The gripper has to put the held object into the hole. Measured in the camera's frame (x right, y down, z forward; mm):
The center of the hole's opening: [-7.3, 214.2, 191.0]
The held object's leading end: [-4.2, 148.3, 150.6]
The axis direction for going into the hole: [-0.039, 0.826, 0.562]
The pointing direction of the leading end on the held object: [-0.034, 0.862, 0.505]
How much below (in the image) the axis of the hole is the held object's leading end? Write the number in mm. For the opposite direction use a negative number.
-3.7
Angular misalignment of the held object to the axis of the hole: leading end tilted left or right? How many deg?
0°
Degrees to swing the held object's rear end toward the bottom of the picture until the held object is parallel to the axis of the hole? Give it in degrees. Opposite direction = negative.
4
